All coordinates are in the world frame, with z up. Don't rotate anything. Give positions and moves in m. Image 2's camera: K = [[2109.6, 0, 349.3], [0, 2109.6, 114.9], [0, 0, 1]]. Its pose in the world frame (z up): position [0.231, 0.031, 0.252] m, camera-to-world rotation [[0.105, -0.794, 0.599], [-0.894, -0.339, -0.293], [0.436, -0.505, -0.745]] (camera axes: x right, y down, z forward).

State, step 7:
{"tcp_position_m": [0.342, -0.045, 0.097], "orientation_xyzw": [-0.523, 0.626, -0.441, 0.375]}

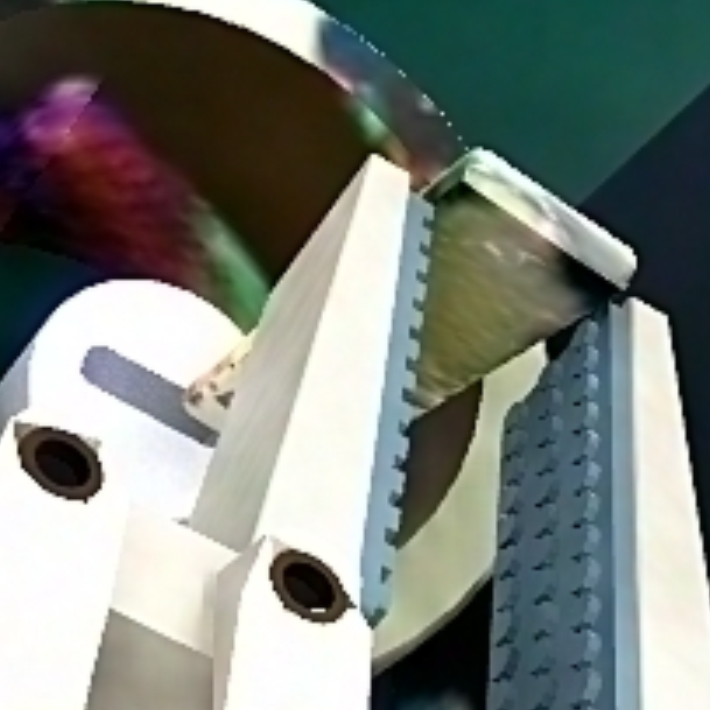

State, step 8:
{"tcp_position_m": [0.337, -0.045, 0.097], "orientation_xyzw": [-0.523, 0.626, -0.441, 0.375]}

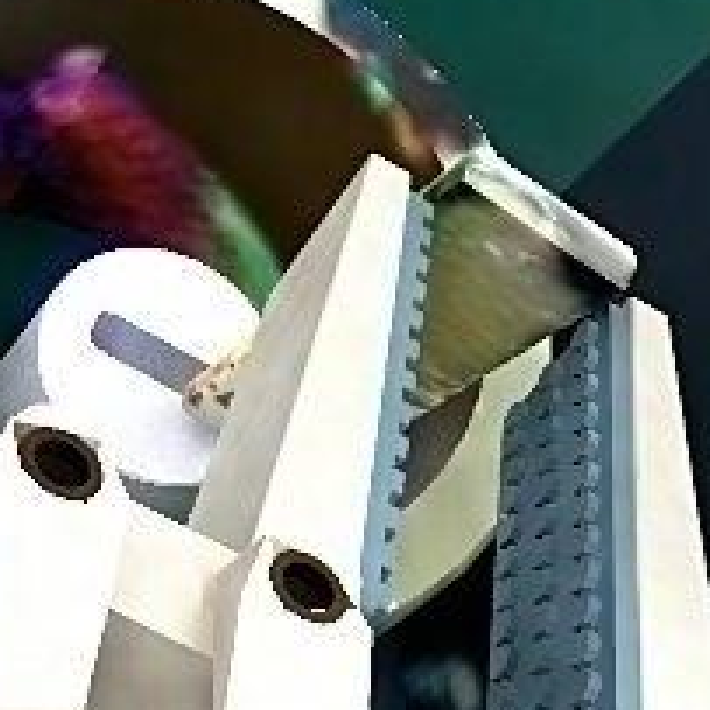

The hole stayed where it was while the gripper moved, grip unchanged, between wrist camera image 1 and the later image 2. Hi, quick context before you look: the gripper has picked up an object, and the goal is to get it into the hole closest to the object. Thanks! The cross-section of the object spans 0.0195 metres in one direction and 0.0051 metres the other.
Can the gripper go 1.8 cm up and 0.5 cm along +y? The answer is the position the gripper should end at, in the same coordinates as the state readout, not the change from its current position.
[0.337, -0.040, 0.115]
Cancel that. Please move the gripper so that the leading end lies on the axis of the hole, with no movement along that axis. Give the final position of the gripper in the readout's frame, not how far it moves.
[0.345, -0.034, 0.097]
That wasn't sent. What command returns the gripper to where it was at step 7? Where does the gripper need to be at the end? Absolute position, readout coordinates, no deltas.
[0.342, -0.045, 0.097]
